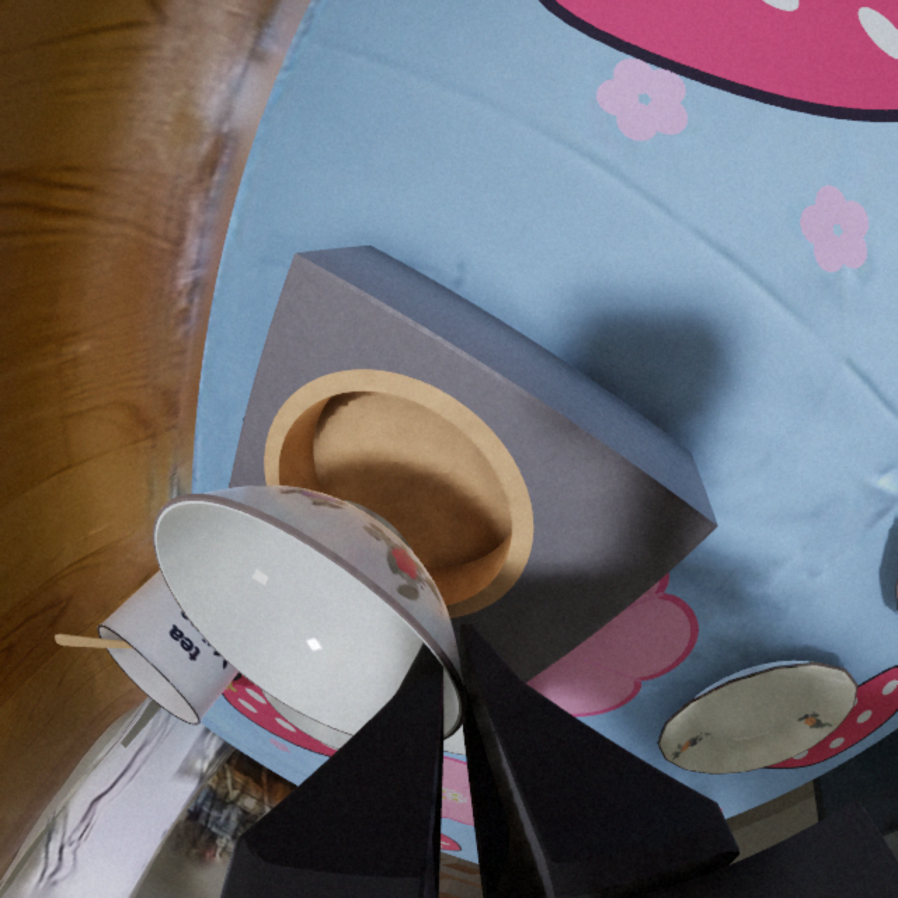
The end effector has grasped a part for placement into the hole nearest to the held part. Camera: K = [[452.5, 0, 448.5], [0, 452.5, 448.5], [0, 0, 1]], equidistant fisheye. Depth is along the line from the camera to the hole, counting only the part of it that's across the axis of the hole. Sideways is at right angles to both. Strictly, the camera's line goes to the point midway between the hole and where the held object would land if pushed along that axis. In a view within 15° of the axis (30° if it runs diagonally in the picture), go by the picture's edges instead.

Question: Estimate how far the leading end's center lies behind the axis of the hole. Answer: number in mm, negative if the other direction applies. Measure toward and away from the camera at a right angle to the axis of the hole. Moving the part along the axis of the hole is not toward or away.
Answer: 7.1
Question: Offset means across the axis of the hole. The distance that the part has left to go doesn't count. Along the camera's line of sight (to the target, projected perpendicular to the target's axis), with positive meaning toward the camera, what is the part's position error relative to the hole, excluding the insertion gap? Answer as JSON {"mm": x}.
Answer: {"mm": -7.1}
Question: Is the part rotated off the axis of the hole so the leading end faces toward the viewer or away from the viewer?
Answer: Toward
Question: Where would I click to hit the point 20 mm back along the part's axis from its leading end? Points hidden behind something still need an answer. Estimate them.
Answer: (322, 602)
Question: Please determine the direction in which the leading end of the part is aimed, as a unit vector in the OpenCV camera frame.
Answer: [0.32, -0.48, 0.81]
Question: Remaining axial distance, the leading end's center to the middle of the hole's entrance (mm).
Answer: 13.7 mm
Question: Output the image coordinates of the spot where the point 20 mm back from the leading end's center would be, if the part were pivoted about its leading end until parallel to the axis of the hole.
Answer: (323, 599)
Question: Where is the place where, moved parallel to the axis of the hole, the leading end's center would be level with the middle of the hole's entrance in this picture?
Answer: (375, 528)
